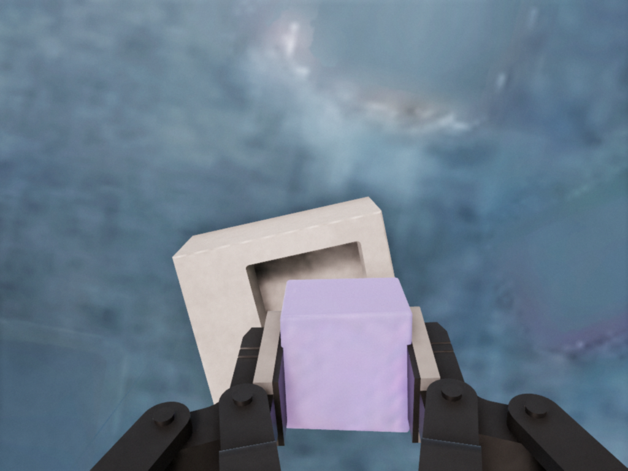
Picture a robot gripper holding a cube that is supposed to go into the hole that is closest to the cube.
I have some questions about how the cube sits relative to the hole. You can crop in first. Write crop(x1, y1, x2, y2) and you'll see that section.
crop(190, 161, 500, 471)
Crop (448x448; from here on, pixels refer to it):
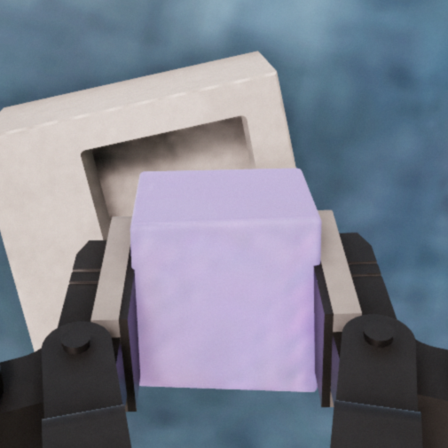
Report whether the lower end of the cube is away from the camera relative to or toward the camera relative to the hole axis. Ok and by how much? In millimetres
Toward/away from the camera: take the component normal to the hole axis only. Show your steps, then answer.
Leading end at (222, 241), hole at (180, 209)
Gap along the axis ≈ 17.3 mm
Pushed straight in, it lands at (217, 217)
Its miss has a component of 12.5 px away from the camera
Scale that way ≈ 3.65 px/mm
Offset = 12.5 / 3.65 = 3.4 mm
So: away, 3.4 mm
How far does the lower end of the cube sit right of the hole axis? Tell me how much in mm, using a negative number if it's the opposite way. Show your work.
Leading end at (222, 241), hole at (180, 209)
Gap along the axis ≈ 17.3 mm
Pushed straight in, it lands at (217, 217)
Its miss has a component of 35.4 px right
Scale that way ≈ 3.83 px/mm
Offset = 35.4 / 3.83 = 9.2 mm
So: +9.2
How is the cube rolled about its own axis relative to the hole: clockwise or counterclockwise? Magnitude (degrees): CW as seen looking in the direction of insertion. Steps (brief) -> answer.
Across its leading end, its midline runs from (143, 242) to (301, 239)
Matched to the hole, that would run from (145, 256) to (300, 226)
So it's rolled about 10° clockwise
So: clockwise, 10°
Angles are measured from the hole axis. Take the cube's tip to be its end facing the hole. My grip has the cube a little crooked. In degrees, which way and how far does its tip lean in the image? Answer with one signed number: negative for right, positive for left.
-4°
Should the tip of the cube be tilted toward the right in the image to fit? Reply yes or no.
no
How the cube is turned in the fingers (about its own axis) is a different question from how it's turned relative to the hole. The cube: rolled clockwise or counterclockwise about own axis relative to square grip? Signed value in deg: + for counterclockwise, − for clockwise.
0
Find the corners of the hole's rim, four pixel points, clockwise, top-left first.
(79, 151), (245, 114), (276, 265), (117, 299)
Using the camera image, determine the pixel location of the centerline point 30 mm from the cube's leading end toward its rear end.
(224, 295)
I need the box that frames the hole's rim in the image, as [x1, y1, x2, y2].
[79, 114, 276, 299]
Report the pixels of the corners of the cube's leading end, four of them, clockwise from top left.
(139, 170), (301, 166), (301, 309), (146, 311)
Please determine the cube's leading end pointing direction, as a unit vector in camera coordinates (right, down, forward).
[0.04, -0.20, 0.98]
